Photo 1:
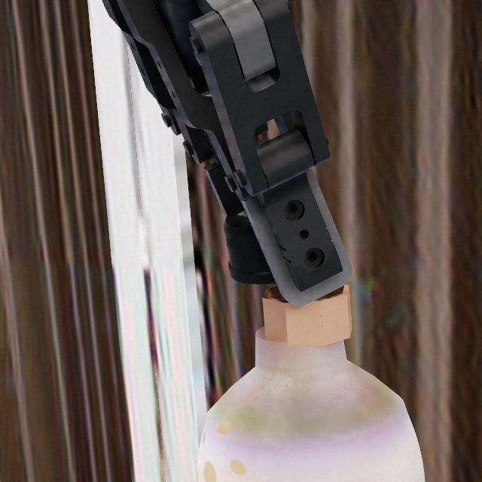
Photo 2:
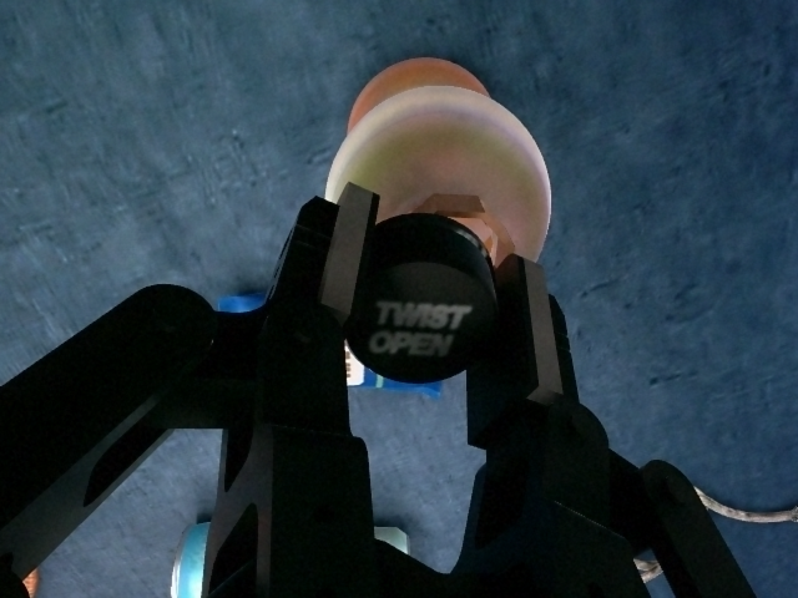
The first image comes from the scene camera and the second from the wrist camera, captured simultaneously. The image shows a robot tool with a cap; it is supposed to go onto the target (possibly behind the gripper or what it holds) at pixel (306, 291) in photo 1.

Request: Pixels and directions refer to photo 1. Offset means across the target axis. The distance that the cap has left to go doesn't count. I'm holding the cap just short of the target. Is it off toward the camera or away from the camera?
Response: It's off away from the camera.

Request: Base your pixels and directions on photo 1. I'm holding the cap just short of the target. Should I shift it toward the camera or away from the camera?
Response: I should shift it toward the camera.

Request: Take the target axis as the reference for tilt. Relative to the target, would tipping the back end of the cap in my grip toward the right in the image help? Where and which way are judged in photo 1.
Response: Yes

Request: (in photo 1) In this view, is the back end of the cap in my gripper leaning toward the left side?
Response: Yes

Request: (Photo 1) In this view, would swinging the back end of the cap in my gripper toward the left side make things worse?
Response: Yes

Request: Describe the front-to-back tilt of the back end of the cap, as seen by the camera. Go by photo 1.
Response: Leaning toward the camera

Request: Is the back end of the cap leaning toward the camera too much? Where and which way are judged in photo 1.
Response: Yes

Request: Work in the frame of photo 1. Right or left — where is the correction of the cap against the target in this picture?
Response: Right
